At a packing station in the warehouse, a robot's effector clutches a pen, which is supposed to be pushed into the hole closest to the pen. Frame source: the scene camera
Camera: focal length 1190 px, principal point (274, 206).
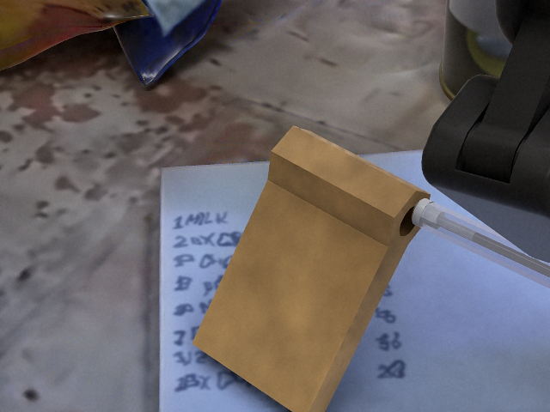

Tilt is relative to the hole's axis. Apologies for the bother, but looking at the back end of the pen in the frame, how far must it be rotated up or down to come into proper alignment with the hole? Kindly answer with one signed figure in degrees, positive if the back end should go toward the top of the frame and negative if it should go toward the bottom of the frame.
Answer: -3°

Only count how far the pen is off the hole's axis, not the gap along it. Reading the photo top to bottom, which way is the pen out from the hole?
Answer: Toward the top

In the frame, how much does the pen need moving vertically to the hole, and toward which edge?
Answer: 3.6 mm, toward the bottom edge
